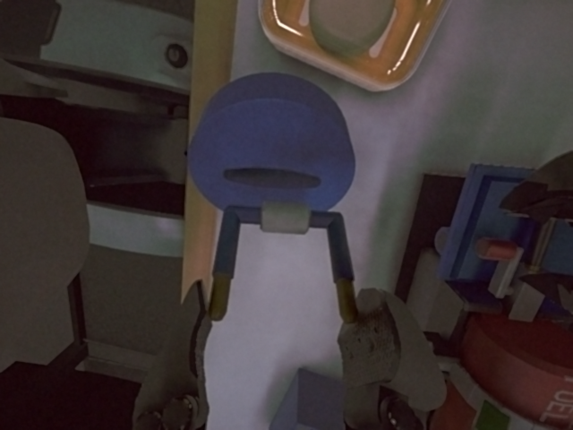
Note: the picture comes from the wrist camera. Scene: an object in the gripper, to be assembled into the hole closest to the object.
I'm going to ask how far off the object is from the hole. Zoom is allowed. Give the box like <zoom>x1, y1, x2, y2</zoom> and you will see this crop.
<zoom>160, 50, 450, 340</zoom>
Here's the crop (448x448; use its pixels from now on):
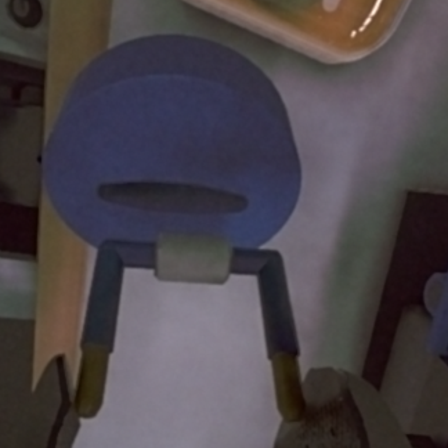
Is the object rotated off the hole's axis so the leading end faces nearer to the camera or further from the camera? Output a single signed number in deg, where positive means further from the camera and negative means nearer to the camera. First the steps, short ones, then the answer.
If it were straight, the object would be seen about 50° from end-on
It's seen about 50° from end-on
Its back end leans 50 - 50 = 0°
Final answer: 0
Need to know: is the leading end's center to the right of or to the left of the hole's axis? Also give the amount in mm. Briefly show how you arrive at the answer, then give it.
Leading end at [192, 239], hole at [173, 198]
Gap along the axis ≈ 35.7 mm
Pushed straight in, it lands at [192, 178]
Its miss has a component of 18.7 px to the right
Scale that way ≈ 2.16 px/mm
Offset = 18.7 / 2.16 = 8.7 mm
Final answer: Right, 8.7 mm
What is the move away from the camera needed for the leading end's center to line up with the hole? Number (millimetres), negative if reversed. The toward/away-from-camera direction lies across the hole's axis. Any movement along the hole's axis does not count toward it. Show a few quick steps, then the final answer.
Leading end at [192, 239], hole at [173, 198]
Gap along the axis ≈ 35.7 mm
Pushed straight in, it lands at [192, 178]
Its miss has a component of 20.3 px nearer to the camera
Scale that way ≈ 1.61 px/mm
Offset = 20.3 / 1.61 = 12.6 mm
Final answer: +12.6
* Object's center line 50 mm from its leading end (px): [192, 362]
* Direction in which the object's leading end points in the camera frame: [-0.01, -0.79, 0.61]
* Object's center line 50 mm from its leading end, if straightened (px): [190, 361]
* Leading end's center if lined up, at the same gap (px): [170, 258]
